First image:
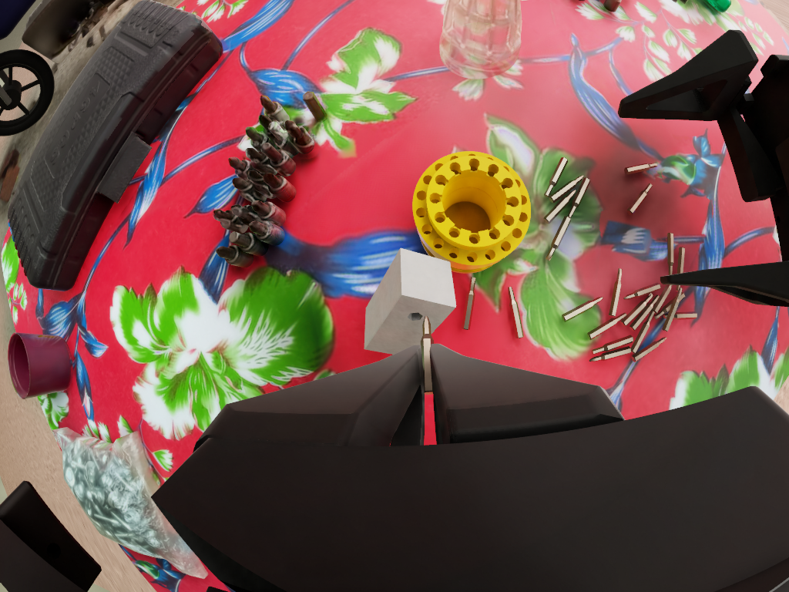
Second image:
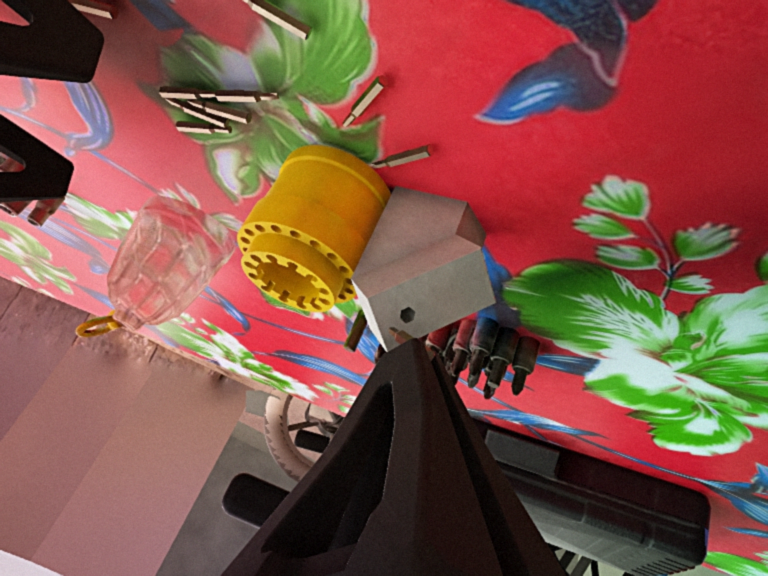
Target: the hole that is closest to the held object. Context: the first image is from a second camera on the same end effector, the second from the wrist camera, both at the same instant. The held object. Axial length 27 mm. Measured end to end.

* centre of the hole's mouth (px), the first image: (415, 316)
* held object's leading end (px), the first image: (426, 316)
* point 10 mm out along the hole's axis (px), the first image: (416, 340)
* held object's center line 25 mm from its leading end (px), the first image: (428, 387)
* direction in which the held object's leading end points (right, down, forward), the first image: [0.00, -0.87, 0.49]
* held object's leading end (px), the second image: (389, 328)
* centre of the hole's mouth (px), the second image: (407, 315)
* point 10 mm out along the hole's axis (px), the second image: (417, 326)
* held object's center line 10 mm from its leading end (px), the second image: (402, 338)
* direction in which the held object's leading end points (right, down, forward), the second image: [-0.39, -0.21, 0.90]
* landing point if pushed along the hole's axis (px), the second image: (385, 323)
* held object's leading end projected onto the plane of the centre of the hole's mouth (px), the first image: (425, 305)
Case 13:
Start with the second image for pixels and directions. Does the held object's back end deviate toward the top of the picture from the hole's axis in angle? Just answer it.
yes
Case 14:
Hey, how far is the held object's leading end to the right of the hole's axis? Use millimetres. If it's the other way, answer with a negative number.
-7.6
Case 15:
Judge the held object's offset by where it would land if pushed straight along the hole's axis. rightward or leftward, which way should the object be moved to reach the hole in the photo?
rightward
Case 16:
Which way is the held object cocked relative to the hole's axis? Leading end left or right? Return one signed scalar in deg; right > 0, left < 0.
-6
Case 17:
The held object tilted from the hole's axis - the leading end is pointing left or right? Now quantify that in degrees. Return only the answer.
left, 6°
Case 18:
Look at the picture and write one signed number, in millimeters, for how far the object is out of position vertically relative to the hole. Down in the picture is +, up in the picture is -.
+2.1 mm
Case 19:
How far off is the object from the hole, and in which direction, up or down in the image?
2.1 mm down
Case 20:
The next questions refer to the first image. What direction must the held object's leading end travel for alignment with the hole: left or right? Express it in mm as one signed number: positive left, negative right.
4.0
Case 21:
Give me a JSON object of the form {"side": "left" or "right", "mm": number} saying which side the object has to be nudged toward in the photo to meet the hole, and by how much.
{"side": "left", "mm": 4.0}
